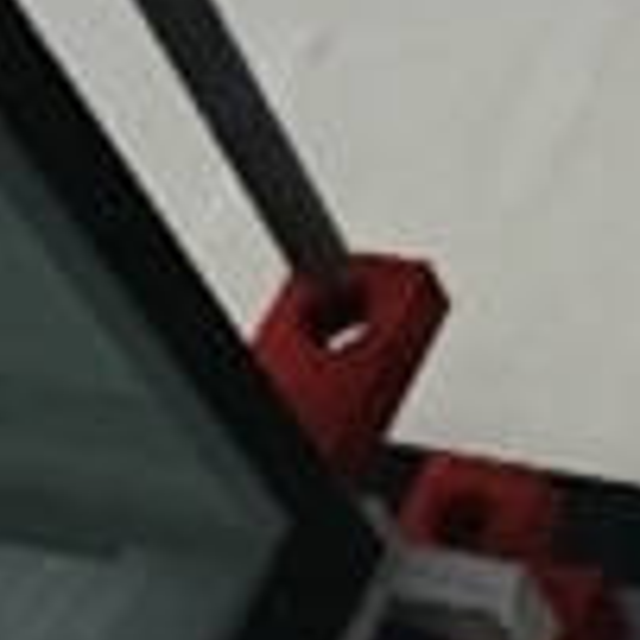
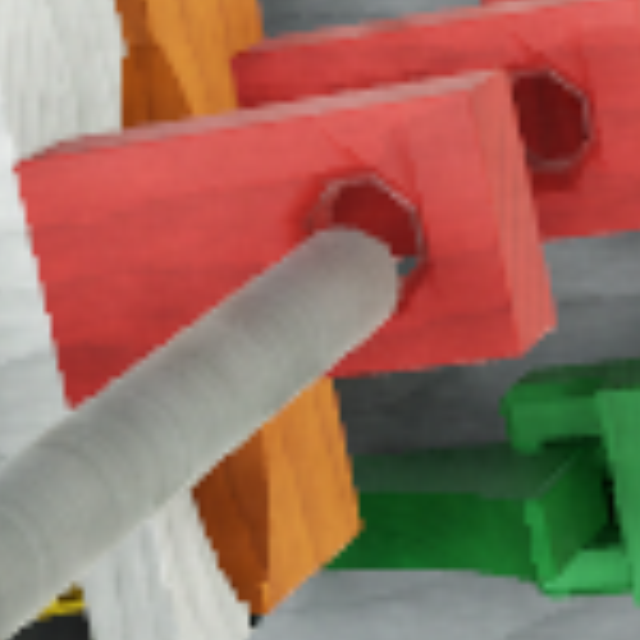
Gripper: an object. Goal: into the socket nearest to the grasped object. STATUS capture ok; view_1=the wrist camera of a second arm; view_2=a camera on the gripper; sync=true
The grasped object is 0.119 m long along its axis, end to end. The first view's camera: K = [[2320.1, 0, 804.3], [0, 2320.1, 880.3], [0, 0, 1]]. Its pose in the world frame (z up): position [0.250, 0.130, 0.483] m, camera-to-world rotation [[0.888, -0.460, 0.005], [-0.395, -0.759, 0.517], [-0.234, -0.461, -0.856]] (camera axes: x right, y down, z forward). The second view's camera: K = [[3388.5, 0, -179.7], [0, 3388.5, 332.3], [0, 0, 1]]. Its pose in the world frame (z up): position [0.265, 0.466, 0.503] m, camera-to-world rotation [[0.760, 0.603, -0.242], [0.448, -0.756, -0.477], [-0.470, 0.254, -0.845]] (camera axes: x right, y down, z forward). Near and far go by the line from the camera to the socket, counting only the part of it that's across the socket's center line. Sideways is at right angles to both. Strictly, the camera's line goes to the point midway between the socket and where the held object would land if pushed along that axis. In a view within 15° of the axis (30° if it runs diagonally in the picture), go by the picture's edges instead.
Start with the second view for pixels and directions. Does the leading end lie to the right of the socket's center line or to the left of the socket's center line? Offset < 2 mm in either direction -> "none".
right

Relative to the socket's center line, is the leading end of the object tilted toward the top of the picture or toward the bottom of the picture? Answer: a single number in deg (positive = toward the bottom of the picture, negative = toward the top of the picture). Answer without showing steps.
-0.7

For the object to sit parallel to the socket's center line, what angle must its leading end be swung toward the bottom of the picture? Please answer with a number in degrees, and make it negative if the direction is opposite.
0.7

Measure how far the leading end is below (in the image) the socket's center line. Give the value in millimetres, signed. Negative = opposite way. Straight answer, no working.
0.2

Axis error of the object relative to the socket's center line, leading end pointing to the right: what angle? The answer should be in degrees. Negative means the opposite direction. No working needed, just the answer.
-1.0
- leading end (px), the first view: [335, 287]
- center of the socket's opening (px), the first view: [331, 315]
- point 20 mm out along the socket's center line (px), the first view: [265, 207]
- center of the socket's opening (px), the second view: [353, 244]
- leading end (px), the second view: [371, 260]
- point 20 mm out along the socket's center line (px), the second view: [255, 311]
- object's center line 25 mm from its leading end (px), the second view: [252, 354]
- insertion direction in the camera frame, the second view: [0.47, -0.25, 0.85]
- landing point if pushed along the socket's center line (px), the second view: [385, 251]
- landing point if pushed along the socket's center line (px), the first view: [344, 302]
